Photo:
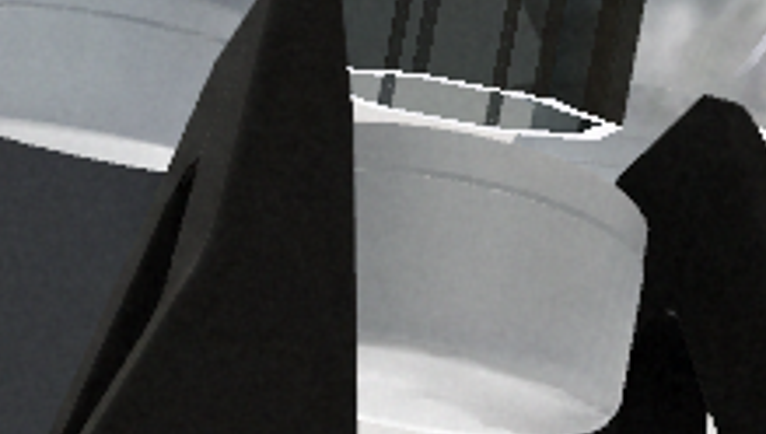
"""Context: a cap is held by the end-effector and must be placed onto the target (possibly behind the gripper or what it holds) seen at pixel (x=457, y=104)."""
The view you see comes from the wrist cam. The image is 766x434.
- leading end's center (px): (441, 193)
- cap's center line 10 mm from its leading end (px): (416, 330)
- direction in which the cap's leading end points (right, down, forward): [0.20, -0.94, 0.26]
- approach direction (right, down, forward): [0.19, -0.98, 0.05]
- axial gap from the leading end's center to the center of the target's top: 7 mm
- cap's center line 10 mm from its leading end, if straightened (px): (415, 334)
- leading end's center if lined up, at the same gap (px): (440, 195)
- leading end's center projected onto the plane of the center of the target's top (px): (458, 101)

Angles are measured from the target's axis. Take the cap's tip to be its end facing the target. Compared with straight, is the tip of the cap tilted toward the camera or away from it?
The tip is tilted 12° away from the camera.

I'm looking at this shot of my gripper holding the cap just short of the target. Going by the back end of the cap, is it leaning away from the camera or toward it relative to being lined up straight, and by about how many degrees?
Toward the camera, 12°

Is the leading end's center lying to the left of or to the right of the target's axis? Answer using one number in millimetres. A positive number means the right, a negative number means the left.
0

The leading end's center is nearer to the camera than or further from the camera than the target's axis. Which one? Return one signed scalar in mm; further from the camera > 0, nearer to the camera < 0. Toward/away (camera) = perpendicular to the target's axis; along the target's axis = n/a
-2
